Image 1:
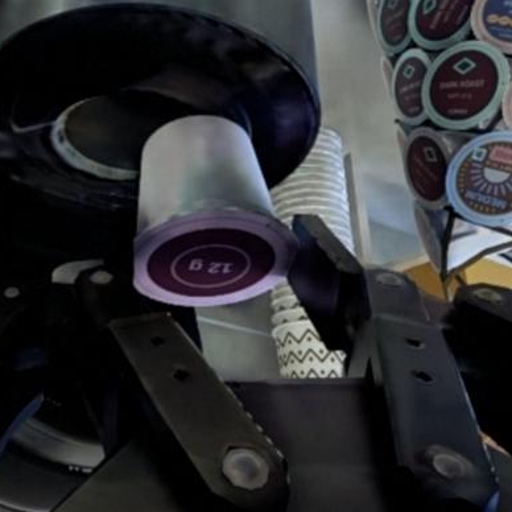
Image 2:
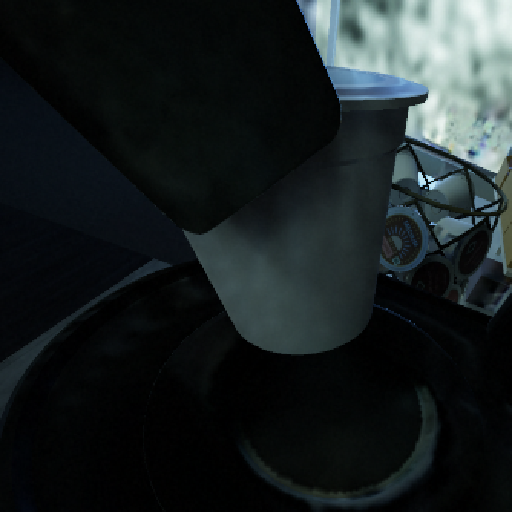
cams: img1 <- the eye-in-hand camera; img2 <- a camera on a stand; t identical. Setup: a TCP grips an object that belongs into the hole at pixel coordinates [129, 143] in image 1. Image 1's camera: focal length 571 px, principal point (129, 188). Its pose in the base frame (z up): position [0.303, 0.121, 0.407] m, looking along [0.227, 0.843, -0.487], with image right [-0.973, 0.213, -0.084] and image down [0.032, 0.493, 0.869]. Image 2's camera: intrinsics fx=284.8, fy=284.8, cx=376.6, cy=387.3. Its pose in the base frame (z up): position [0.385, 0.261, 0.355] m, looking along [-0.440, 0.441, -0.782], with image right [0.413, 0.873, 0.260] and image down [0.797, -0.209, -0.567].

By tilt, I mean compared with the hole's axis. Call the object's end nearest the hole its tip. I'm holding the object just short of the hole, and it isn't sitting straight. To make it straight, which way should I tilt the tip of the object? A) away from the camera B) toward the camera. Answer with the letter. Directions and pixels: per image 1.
B

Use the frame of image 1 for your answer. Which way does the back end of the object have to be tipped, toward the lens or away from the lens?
Away from the lens

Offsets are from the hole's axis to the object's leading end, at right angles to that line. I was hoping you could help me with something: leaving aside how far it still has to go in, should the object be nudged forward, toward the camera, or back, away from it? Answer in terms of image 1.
back

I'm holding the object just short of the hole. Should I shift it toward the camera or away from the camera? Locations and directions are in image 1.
I should shift it away from the camera.

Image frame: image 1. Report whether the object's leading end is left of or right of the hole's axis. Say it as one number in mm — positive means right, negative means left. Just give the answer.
23.5
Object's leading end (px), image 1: (196, 153)
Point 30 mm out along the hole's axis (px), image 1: (121, 218)
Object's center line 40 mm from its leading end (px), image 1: (209, 252)
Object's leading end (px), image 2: (305, 309)
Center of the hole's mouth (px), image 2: (340, 393)
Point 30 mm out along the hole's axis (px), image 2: (367, 301)
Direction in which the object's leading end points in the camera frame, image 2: [-0.06, 0.63, 0.77]
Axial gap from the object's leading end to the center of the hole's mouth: 7.2 mm
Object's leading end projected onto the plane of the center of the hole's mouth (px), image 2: (303, 328)
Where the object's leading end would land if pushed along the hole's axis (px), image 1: (196, 136)
